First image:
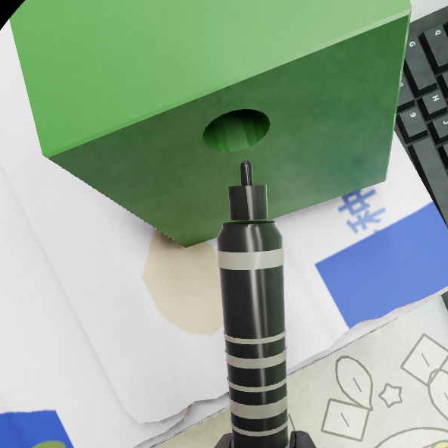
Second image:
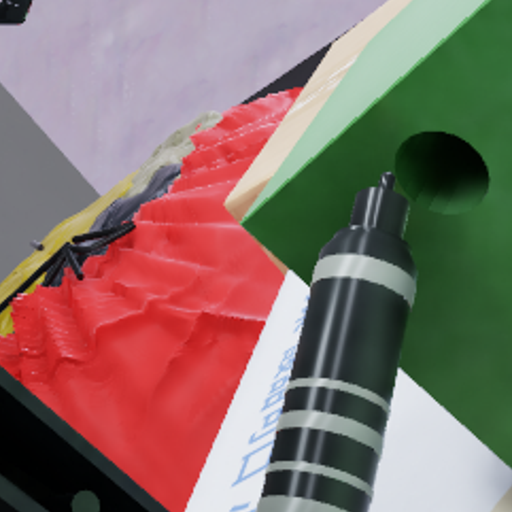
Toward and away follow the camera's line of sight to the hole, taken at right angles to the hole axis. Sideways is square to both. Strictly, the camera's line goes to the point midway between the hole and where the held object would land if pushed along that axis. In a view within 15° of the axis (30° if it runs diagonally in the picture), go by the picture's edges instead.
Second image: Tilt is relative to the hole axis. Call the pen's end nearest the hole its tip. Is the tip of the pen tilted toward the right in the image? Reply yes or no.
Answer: no

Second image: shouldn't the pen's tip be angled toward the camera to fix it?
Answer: no

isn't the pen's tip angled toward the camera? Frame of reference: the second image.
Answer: yes

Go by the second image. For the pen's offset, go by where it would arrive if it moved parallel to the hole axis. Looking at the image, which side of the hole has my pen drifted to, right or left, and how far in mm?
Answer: Left, 6.0 mm

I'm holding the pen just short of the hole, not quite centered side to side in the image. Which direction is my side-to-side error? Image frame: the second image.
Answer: Leftward.

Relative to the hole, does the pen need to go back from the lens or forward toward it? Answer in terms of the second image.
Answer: Back from the lens, 3.0 mm.
